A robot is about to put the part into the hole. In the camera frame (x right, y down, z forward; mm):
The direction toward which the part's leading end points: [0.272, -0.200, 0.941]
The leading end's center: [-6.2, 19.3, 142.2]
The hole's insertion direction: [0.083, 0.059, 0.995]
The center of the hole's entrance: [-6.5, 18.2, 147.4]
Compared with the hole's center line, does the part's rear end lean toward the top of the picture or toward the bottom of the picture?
Down
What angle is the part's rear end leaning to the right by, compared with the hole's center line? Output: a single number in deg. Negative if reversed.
-11
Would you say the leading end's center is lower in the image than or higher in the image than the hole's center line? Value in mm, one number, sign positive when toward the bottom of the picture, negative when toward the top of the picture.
1
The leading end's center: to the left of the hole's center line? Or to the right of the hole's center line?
Right
